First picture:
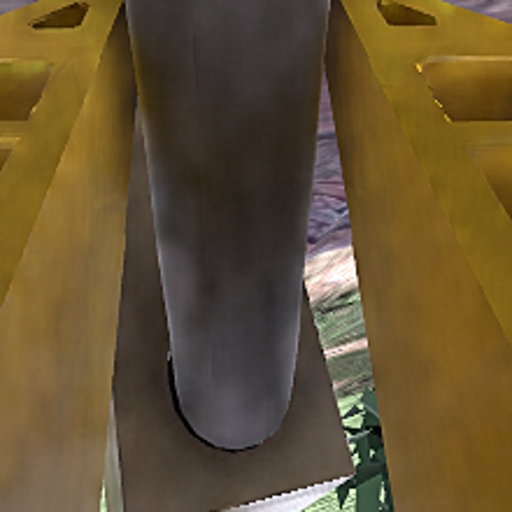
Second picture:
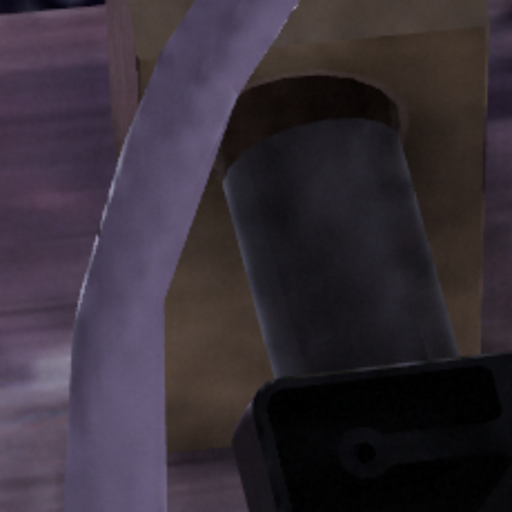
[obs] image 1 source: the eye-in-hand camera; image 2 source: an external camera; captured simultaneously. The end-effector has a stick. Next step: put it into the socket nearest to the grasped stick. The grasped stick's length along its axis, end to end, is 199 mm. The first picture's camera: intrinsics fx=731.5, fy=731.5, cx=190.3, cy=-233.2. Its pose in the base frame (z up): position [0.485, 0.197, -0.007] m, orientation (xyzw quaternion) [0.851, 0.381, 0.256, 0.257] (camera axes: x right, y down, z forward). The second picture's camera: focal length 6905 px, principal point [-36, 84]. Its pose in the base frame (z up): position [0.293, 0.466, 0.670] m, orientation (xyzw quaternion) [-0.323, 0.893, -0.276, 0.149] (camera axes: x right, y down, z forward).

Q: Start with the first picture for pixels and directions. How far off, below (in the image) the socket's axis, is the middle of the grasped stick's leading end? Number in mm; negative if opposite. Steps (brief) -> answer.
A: Leading end at [233, 372], socket at [229, 370]
Gap along the axis ≈ 6.2 mm
Pushed straight in, it lands at [228, 380]
Its miss has a component of 10.4 px down in the image
Scale that way ≈ 6.33 px/mm
Offset = 10.4 / 6.33 = 1.6 mm
So: +1.6
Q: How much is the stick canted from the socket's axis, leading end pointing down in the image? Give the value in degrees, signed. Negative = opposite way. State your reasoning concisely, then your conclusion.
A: Leading end at [233, 372]
50 mm back along its center line: [231, 250]
If it were straight, that would be at [283, 289]
The difference has a component of 38.5 px up in the image
At about 7.49 px/mm, that's 38.5 / 7.49 = 5.1 mm
Its tail end leans asin(5.1 / 50) = 6° that way, so its leading end points down in the image
So: +6
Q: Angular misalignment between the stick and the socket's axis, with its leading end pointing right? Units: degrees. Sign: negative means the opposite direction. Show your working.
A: Leading end at [233, 372]
50 mm back along its center line: [231, 250]
If it were straight, that would be at [283, 289]
The difference has a component of 48.8 px left
At about 6.35 px/mm, that's 48.8 / 6.35 = 7.7 mm
Its tail end leans asin(7.7 / 50) = 9° that way, so its leading end points right
So: +9
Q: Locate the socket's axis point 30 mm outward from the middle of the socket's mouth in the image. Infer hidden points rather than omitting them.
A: [254, 326]
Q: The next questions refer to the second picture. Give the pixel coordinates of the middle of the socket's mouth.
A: [302, 133]
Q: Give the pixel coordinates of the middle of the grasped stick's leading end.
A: [311, 165]
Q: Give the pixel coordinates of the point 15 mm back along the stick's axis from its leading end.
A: [341, 268]
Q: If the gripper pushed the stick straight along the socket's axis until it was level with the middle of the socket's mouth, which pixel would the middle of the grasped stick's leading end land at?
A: [306, 125]
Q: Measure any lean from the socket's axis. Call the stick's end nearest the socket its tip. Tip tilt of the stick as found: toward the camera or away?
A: As found, the tip is tilted 8° toward the camera.
